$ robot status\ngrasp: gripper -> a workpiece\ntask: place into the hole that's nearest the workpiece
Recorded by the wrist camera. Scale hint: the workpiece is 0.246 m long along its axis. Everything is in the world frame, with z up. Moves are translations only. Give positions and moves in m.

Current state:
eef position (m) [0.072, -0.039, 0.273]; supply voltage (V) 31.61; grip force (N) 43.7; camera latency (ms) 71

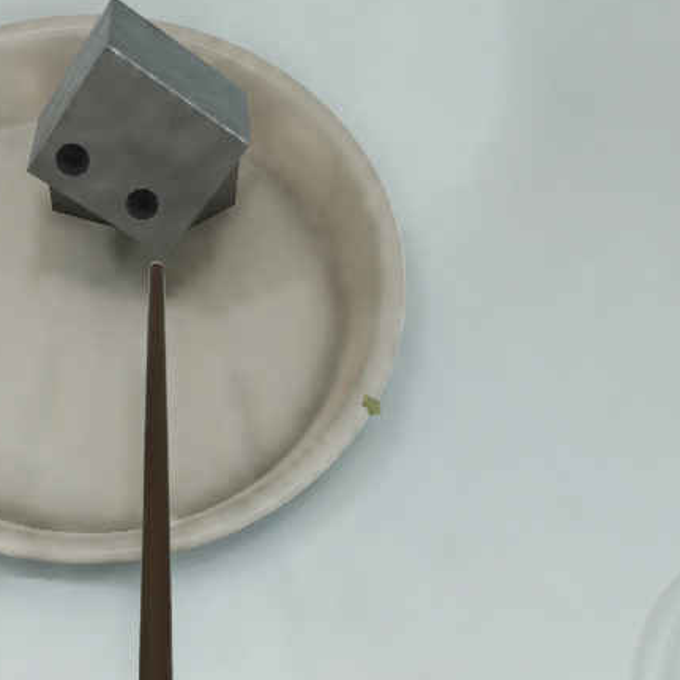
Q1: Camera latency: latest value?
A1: 71 ms
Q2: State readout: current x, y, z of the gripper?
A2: [0.072, -0.039, 0.273]
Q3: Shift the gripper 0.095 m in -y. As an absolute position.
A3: [0.072, -0.134, 0.273]
